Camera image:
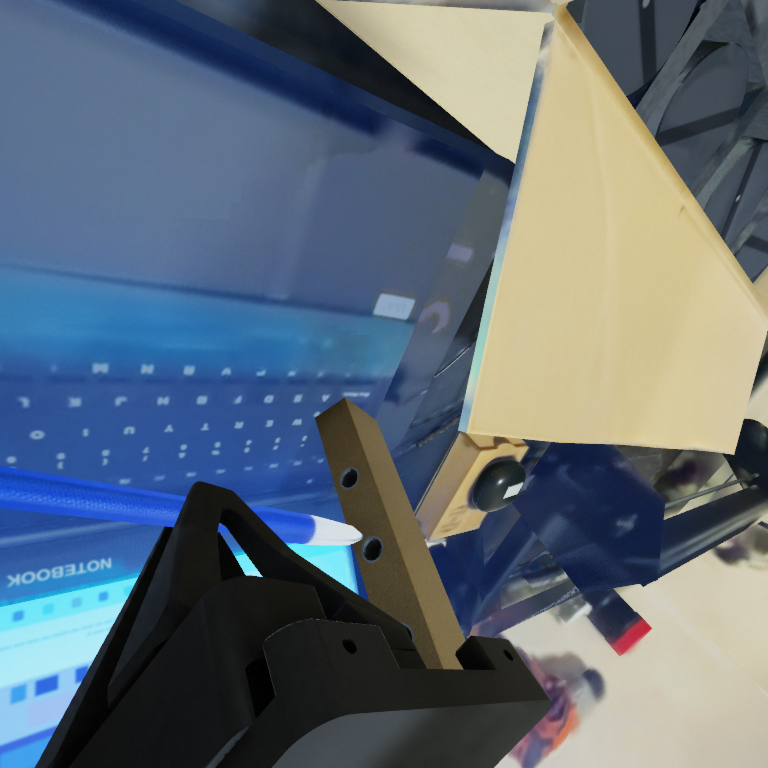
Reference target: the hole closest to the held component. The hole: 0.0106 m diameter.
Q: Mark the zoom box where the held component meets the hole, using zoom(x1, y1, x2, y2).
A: zoom(320, 490, 440, 610)
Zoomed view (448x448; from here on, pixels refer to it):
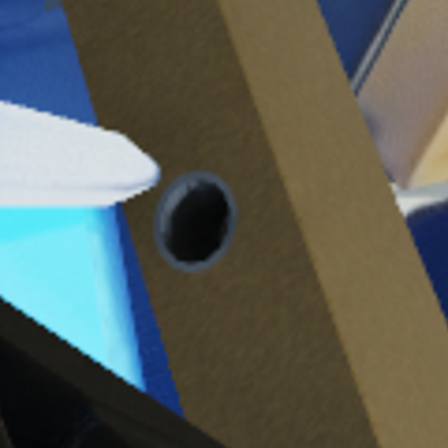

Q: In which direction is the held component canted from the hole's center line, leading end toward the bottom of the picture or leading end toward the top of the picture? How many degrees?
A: Up, 7°

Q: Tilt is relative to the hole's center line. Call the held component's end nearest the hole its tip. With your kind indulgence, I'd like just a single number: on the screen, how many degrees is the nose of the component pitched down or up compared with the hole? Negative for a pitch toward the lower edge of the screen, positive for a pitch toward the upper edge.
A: +7°

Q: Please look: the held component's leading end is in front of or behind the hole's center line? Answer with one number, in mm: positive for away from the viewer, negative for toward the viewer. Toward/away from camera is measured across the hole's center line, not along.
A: -2.1

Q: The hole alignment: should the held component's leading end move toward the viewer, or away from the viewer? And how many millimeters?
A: Away, 2.1 mm

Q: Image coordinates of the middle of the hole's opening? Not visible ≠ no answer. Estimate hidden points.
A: (194, 220)

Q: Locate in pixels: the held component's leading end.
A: (150, 174)

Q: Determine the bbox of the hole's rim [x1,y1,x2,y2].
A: [160, 179, 229, 263]

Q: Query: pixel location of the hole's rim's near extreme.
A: (227, 232)

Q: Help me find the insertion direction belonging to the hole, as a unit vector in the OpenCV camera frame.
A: [0.49, 0.44, 0.75]

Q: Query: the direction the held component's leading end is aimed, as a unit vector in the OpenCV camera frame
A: [0.59, 0.33, 0.74]

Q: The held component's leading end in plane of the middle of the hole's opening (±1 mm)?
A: No

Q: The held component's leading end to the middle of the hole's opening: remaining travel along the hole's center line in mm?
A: 16.0 mm

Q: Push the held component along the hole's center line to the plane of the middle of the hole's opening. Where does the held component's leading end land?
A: (216, 198)

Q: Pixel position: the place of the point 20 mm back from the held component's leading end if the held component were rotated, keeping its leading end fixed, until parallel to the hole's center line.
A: (57, 140)
